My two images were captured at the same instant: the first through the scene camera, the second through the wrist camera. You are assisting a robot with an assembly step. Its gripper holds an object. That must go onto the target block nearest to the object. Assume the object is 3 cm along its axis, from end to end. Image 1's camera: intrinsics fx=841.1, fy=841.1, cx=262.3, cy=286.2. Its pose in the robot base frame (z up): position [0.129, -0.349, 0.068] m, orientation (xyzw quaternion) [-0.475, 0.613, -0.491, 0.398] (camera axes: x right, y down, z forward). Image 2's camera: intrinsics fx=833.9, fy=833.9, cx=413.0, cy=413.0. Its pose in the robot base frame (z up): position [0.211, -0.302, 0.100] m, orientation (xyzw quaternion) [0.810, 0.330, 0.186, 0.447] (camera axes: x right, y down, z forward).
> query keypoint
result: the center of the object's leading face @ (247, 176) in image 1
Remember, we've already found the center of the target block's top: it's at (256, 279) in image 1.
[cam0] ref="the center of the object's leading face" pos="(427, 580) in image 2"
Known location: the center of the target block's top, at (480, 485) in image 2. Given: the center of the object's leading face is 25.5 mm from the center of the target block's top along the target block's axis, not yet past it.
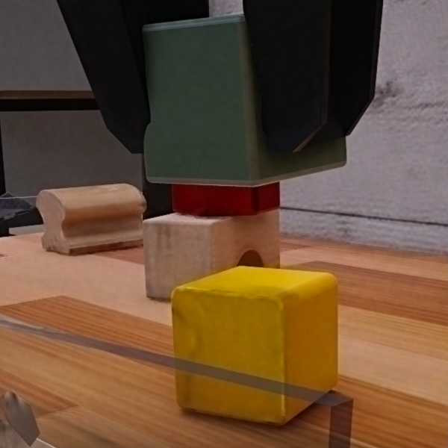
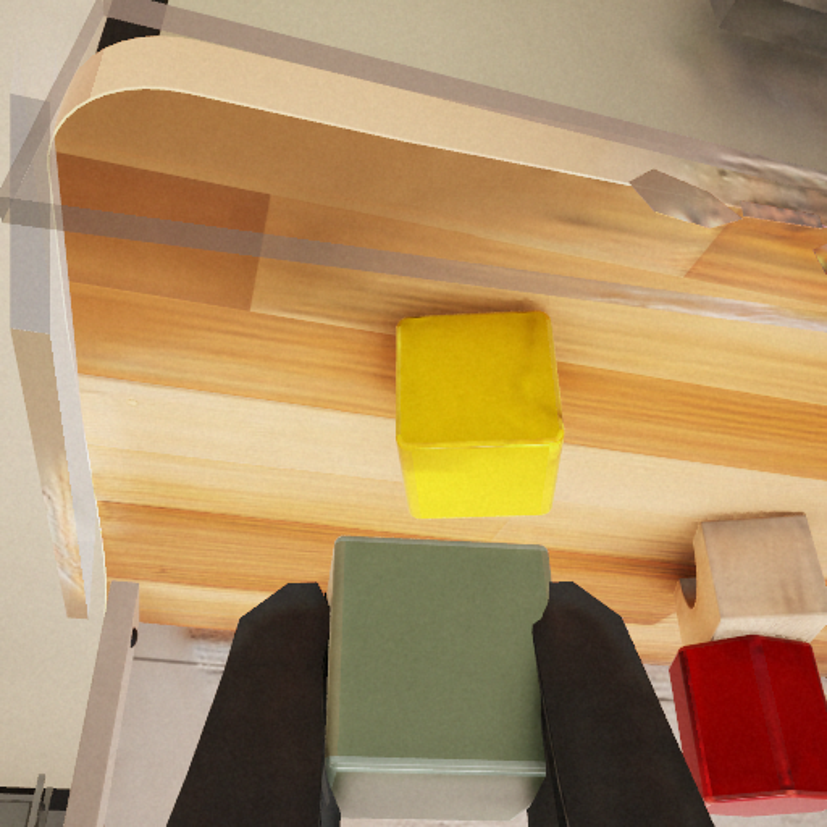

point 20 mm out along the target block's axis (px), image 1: (254, 193)
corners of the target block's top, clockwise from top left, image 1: (170, 286), (235, 264), (337, 272), (281, 296)
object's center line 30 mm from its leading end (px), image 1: (237, 20)
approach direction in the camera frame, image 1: [0.02, 0.98, 0.20]
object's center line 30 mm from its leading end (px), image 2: (431, 797)
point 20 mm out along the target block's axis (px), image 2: (486, 589)
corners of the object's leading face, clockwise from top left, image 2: (335, 528), (549, 541), (500, 623), (322, 614)
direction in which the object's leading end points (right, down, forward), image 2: [-0.01, -0.81, 0.59]
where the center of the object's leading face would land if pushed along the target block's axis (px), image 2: (424, 434)
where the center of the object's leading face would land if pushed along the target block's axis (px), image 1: (250, 299)
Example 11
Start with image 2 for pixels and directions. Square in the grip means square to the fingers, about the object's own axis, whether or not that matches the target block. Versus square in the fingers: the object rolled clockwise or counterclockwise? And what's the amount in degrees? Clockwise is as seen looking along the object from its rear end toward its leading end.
clockwise, 8.7°
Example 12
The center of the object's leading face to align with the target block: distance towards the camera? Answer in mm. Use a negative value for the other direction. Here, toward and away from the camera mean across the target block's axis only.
-19
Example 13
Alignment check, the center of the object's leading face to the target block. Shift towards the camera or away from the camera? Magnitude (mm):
away, 19 mm
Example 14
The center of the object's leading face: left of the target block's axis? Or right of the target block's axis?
left
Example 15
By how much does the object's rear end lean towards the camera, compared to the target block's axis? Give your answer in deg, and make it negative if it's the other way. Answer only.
4.0
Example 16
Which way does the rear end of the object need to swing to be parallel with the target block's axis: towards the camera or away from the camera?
away
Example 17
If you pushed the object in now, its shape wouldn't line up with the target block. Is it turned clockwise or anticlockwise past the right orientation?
It's turned clockwise past it.
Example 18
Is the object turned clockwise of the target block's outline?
Yes.
